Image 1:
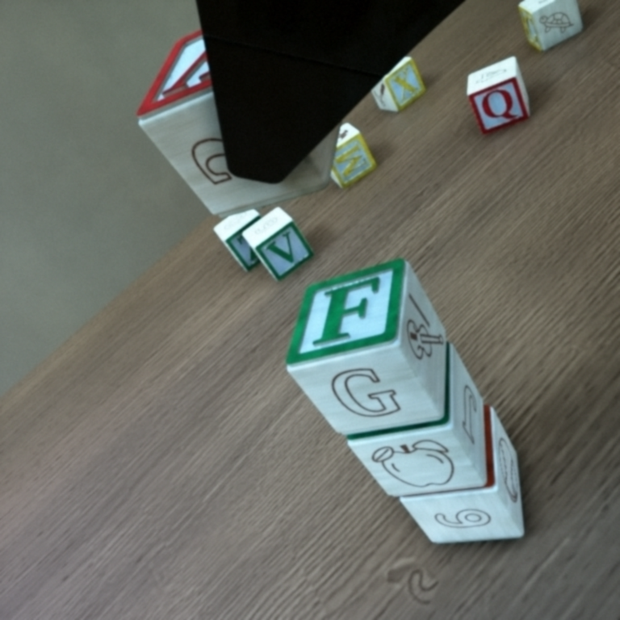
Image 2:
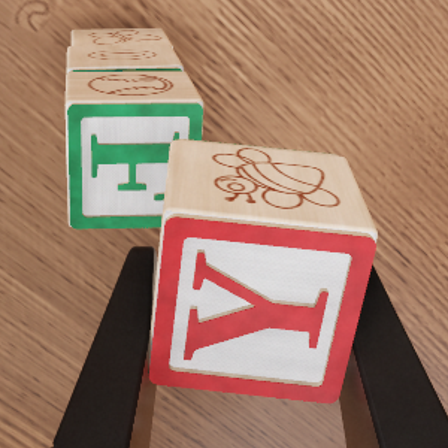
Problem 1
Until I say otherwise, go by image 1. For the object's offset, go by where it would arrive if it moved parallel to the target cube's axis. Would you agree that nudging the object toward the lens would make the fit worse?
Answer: No

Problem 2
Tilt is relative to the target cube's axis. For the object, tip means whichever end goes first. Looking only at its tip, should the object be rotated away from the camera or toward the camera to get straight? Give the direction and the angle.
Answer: Toward the camera, 10°

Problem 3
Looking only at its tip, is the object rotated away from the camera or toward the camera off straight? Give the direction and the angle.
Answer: Away from the camera, 10°

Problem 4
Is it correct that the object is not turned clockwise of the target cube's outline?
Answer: No

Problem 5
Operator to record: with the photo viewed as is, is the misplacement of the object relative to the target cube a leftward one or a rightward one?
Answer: Rightward

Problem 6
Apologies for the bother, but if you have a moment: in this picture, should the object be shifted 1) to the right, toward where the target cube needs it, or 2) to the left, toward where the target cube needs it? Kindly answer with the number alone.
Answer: 2

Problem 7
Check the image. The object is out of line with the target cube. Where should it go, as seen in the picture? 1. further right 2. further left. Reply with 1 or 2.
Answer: 2
